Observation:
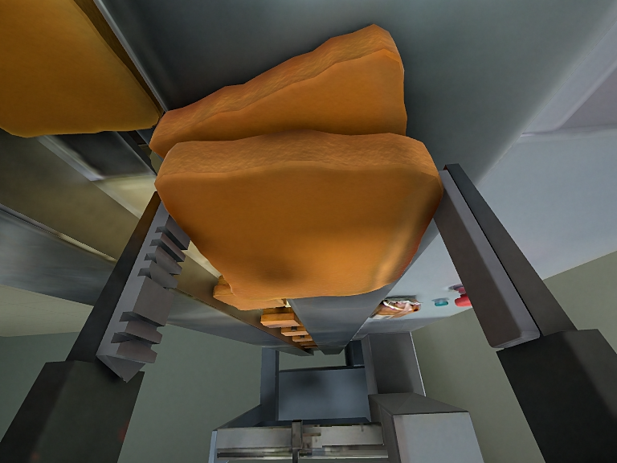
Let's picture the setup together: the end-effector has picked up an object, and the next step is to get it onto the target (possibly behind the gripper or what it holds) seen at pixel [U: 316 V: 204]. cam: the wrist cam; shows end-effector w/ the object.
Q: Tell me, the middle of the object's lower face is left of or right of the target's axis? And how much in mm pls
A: left, 3.0 mm
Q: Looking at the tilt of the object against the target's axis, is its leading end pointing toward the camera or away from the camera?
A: away
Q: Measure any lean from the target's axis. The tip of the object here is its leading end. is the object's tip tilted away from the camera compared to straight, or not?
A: yes
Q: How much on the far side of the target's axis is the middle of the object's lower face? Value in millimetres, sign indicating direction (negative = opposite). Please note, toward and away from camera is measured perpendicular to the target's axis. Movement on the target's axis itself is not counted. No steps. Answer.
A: +9.6
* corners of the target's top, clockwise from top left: (140, 145), (415, 33), (411, 236), (283, 260)
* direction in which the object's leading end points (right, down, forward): [-0.05, -0.84, 0.54]
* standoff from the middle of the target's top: 5.8 mm
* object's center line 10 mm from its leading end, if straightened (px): (311, 252)
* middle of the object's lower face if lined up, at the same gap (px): (317, 217)
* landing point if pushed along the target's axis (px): (309, 218)
